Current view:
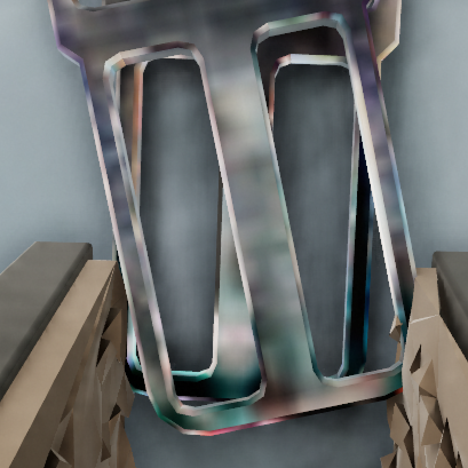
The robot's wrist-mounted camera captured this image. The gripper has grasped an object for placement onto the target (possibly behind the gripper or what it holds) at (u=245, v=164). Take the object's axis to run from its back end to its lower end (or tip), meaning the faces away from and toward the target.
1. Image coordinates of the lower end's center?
(247, 157)
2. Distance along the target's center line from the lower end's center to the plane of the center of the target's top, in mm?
Unclear when looking along the axis: roughly 0 to 9 mm. A side view would help.
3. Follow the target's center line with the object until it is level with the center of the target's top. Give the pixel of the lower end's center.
(250, 161)
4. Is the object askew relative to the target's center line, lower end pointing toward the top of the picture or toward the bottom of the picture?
down
